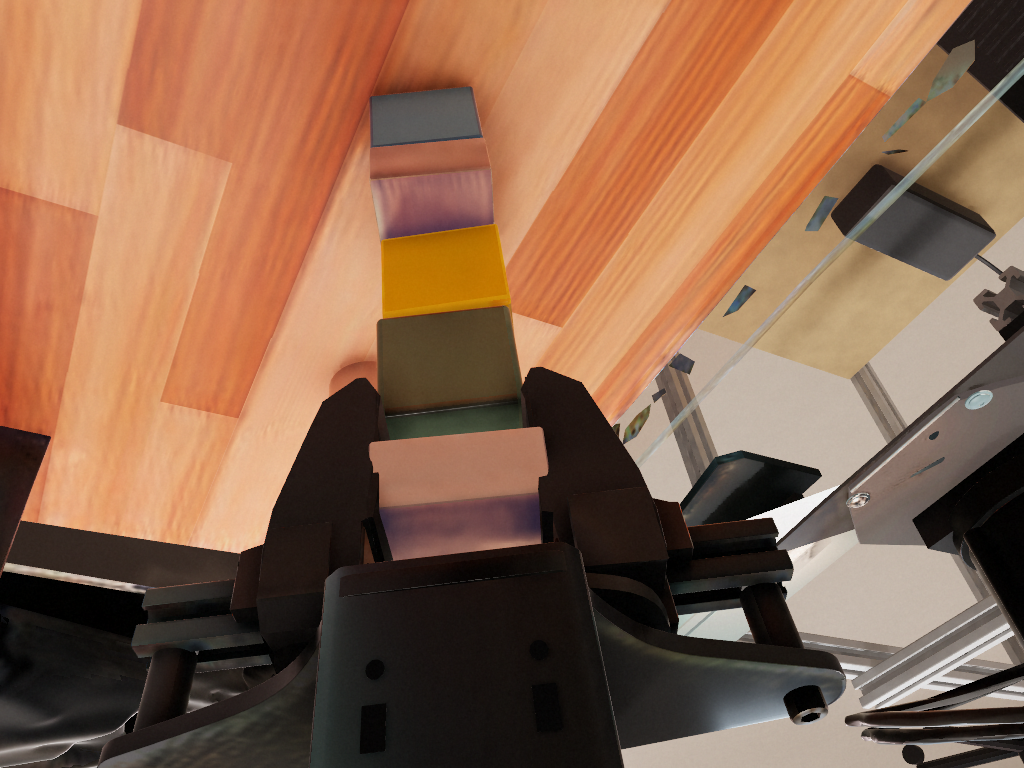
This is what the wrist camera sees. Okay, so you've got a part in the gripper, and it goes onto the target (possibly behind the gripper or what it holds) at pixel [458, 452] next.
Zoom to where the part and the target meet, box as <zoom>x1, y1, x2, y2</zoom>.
<zoom>170, 190, 610, 630</zoom>
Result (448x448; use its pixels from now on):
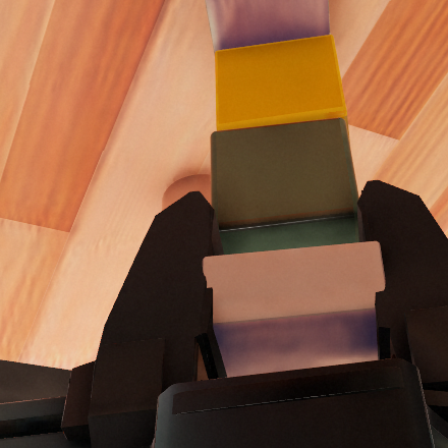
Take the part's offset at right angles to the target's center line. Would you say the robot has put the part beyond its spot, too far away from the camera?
No
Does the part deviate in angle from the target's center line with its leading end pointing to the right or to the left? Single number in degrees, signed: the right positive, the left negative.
+1
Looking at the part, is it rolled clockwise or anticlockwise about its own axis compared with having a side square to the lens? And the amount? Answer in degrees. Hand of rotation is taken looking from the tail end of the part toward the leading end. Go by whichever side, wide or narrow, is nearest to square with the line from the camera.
1° anticlockwise
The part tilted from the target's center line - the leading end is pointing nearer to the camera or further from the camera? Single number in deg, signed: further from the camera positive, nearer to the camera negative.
+1
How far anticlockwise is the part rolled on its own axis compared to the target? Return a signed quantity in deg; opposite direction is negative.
-1
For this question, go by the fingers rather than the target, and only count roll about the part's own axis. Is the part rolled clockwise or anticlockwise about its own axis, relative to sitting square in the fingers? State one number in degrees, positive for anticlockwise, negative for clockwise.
-1
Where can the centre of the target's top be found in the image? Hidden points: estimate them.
(293, 267)
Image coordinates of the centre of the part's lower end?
(296, 298)
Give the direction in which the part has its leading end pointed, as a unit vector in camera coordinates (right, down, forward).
[-0.10, -0.71, 0.69]
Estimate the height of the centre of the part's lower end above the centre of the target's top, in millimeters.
18.8
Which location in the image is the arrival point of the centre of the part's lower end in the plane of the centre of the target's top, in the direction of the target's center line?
(288, 221)
